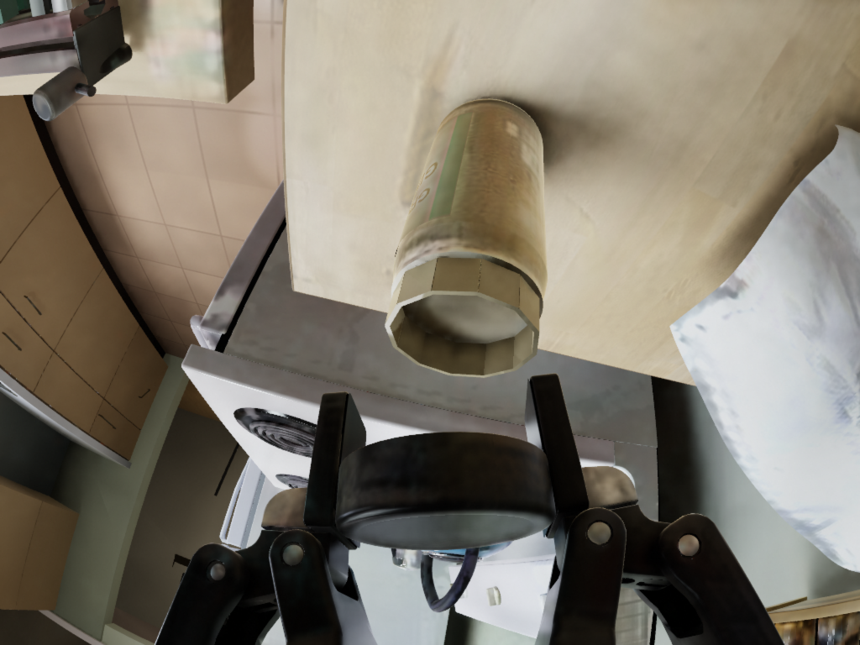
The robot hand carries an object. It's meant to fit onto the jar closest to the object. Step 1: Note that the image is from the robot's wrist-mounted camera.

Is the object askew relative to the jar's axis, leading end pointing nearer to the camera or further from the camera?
Further
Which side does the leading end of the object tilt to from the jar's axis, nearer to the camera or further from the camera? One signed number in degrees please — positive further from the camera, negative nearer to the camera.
6.3
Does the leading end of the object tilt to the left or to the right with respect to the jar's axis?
Left
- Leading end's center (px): (443, 472)
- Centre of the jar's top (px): (461, 340)
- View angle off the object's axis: 69.4 degrees
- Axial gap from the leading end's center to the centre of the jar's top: 37 mm
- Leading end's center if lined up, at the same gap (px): (442, 471)
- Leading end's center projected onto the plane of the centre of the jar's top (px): (462, 341)
